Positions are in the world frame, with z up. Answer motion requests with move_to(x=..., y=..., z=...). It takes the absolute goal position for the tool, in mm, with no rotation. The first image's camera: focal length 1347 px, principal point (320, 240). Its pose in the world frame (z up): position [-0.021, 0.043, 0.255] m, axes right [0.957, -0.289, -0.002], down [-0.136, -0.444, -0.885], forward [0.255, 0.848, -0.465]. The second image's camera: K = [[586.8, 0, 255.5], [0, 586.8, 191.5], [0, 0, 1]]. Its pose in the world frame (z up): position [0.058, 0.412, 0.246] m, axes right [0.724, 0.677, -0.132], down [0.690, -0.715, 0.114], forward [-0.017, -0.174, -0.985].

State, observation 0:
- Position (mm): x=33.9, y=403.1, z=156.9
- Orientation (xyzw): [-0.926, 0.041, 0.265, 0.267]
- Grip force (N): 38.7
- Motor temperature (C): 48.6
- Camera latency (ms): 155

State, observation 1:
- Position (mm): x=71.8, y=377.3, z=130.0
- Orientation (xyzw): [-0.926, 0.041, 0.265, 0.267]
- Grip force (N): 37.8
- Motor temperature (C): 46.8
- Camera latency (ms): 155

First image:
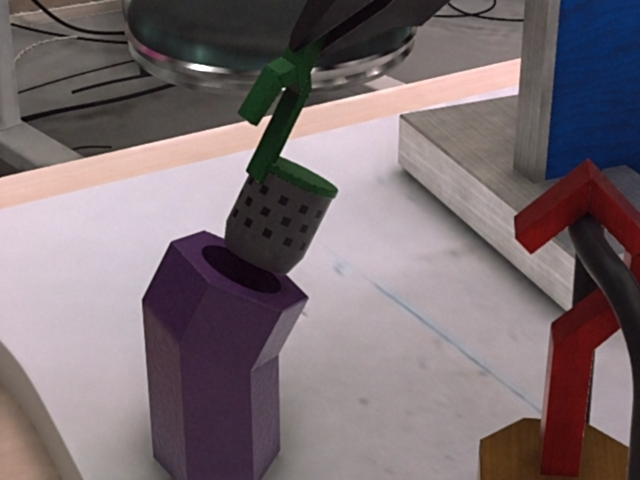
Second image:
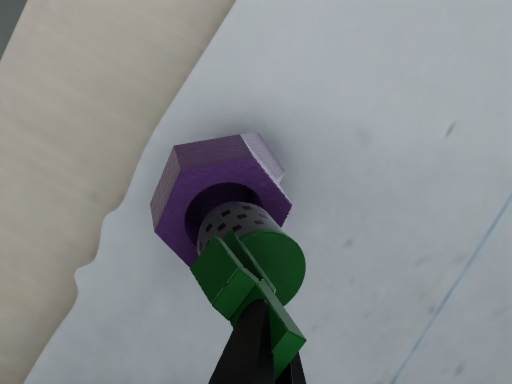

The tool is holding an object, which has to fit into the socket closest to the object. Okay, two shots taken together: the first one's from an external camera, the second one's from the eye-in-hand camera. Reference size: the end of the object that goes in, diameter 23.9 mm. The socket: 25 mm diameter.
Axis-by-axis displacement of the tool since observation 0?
x=37.9, y=-25.8, z=-26.9
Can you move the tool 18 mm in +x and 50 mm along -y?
move_to(x=89.8, y=327.3, z=130.0)
